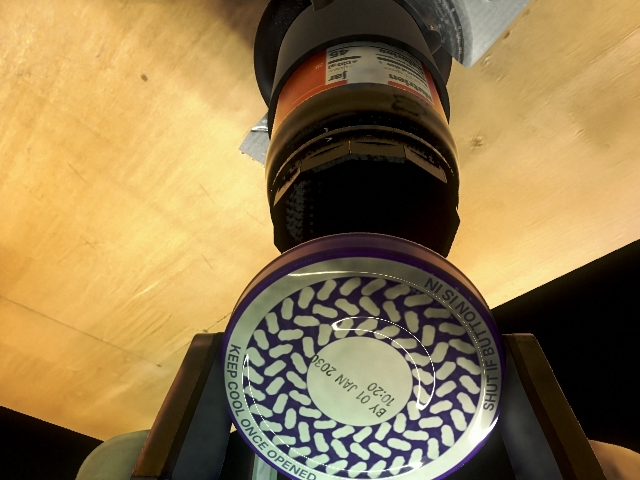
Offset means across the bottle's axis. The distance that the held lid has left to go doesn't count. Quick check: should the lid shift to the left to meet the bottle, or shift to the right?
It should shift to the right.
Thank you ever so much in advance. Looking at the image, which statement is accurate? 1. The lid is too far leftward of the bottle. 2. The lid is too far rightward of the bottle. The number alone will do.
1
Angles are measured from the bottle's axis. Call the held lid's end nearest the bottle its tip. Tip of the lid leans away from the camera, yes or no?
Yes
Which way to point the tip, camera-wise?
Toward the camera.
